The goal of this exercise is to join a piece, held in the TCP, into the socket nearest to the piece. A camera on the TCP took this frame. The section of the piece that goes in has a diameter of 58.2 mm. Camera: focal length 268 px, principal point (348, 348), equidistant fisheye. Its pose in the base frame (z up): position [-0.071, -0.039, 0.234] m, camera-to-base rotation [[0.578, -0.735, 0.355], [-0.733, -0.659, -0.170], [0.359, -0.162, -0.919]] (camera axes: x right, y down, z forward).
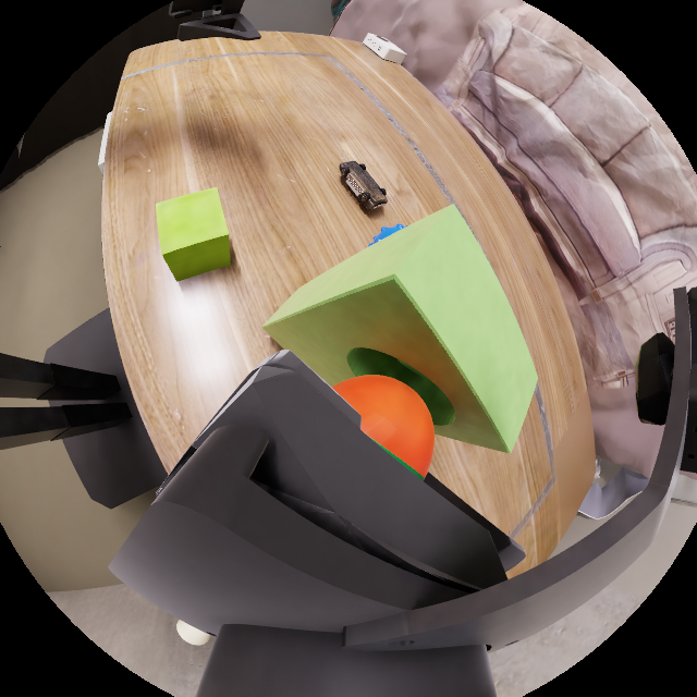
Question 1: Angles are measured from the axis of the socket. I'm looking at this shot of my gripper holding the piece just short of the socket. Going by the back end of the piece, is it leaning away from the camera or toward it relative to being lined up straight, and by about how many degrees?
Away from the camera, 4°

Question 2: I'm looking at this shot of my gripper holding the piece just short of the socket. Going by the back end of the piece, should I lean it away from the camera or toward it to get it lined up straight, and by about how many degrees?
Toward the camera, 4°

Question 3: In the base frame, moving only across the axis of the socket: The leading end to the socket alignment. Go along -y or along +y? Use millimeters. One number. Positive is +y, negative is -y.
-2.5

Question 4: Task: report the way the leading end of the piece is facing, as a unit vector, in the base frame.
[1.00, 0.00, 0.09]

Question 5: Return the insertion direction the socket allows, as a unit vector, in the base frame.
[1.00, 0.00, 0.00]

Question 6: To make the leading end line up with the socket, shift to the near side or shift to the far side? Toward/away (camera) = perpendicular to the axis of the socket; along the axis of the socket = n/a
Far side

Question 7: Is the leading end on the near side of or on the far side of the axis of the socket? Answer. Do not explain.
Near side

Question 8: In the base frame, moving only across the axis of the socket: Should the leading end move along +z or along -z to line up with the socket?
-z

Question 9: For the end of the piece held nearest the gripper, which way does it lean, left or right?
left

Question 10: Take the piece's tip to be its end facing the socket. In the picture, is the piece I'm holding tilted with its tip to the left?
No
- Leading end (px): (406, 388)
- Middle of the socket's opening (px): (398, 390)
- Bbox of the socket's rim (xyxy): [346, 347, 454, 425]
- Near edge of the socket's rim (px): (412, 366)
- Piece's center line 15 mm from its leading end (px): (387, 414)
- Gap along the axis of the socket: 1.0 mm
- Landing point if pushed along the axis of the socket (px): (407, 386)
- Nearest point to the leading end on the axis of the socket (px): (397, 392)
